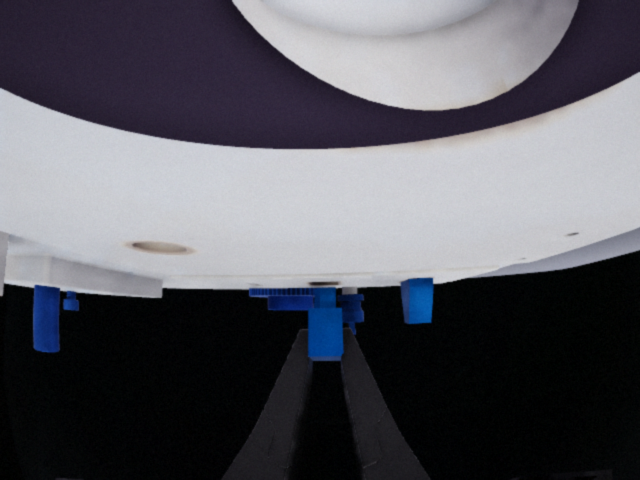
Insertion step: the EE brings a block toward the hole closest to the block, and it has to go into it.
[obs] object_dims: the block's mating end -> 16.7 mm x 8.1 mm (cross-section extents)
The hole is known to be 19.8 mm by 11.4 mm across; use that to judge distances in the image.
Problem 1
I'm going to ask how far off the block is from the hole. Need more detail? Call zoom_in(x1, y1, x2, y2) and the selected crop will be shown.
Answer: zoom_in(250, 260, 380, 390)
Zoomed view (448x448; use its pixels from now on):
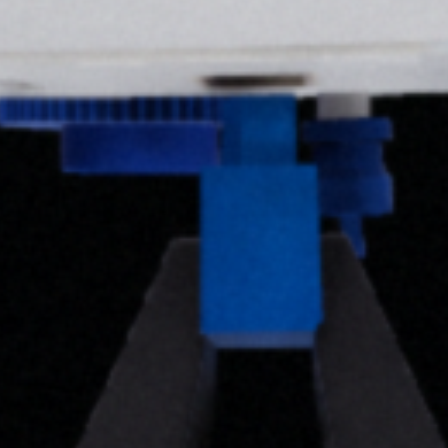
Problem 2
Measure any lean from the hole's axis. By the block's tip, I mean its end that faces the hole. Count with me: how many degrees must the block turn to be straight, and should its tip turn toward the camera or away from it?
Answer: 14 degrees, toward the camera.
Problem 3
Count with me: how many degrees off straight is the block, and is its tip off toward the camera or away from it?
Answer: 14 degrees, away from the camera.
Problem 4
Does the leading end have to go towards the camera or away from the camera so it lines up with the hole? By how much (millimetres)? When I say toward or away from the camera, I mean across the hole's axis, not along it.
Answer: Unclear from this view: probably between 16.0 mm towards and 7.0 mm away. A closer look or another angle would help.
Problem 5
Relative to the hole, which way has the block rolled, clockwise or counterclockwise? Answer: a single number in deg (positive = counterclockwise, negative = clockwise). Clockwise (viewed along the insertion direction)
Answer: -4
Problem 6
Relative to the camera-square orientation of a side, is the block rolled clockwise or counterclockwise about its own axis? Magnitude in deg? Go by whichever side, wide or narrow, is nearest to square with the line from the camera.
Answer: clockwise, 1°
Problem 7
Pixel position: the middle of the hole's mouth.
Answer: (254, 82)
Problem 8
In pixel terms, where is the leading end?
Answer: (258, 116)
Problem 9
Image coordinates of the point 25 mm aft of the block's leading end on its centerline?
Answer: (261, 333)
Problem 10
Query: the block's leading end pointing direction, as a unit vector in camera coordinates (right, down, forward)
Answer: [-0.01, -0.89, 0.45]
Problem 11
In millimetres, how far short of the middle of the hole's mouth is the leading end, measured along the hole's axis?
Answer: 4.0 mm
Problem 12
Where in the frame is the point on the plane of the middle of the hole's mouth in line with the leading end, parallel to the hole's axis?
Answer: (257, 82)
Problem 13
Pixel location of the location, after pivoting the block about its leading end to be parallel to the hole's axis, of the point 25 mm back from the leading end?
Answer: (262, 331)
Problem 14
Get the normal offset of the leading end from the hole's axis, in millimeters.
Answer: 0.5 mm
